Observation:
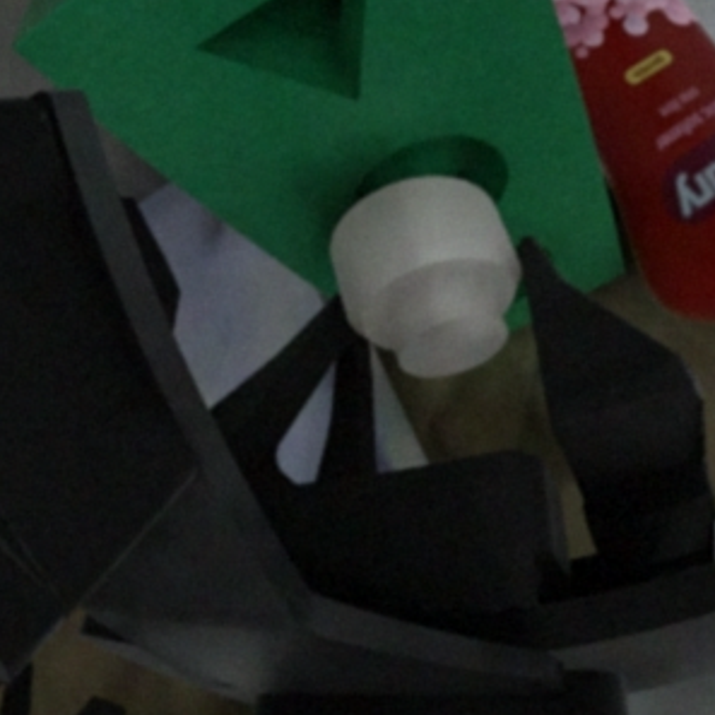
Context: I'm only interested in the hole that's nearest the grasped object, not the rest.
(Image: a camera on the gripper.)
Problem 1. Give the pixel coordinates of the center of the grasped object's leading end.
(416, 240)

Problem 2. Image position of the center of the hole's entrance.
(432, 197)

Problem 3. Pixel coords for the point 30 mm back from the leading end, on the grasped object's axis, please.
(449, 337)

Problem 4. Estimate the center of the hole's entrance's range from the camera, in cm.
16.6 cm

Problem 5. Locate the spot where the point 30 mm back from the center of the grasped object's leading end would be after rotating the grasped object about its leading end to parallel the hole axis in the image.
(454, 340)

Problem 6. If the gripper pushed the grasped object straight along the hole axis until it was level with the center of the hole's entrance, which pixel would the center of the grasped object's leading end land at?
(402, 203)

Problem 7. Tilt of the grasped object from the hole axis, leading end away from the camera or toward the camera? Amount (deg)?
away, 5 degrees

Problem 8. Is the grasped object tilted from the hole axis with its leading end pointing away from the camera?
yes

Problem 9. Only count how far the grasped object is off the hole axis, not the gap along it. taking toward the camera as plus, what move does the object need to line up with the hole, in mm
-2.5 mm

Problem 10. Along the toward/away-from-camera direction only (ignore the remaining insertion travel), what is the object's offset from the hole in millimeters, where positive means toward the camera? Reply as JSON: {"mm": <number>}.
{"mm": 2.5}

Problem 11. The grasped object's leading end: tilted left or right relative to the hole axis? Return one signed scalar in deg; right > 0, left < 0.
1
